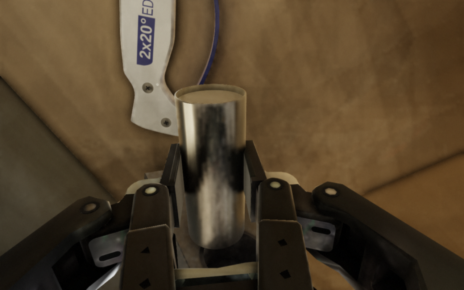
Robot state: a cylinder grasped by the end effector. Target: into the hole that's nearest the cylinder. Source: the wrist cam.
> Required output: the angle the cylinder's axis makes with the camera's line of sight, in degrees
47°
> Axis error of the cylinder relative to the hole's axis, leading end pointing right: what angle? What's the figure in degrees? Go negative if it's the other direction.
9
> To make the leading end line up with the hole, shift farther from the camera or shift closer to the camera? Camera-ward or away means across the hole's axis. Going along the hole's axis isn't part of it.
Closer
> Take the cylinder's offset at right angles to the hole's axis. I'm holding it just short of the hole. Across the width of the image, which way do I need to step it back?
To the right.
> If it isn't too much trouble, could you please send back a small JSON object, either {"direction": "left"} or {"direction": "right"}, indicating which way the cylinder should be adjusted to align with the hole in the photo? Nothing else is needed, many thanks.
{"direction": "right"}
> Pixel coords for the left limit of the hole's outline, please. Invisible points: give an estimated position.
[204, 248]
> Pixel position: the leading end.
[216, 227]
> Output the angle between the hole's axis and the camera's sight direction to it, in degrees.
42°
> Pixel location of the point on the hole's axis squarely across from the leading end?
[237, 244]
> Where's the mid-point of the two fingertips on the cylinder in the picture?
[213, 159]
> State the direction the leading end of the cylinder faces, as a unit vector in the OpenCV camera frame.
[0.01, 0.89, 0.45]
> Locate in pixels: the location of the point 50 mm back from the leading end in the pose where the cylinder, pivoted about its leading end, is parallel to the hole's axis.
[229, 150]
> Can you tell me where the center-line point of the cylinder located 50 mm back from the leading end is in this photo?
[213, 148]
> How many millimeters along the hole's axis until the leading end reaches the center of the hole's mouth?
7.5 mm
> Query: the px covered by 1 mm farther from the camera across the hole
1.5
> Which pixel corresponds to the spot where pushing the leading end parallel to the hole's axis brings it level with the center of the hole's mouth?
[215, 237]
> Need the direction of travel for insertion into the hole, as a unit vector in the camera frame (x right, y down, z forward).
[-0.15, 0.88, 0.45]
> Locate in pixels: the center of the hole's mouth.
[235, 254]
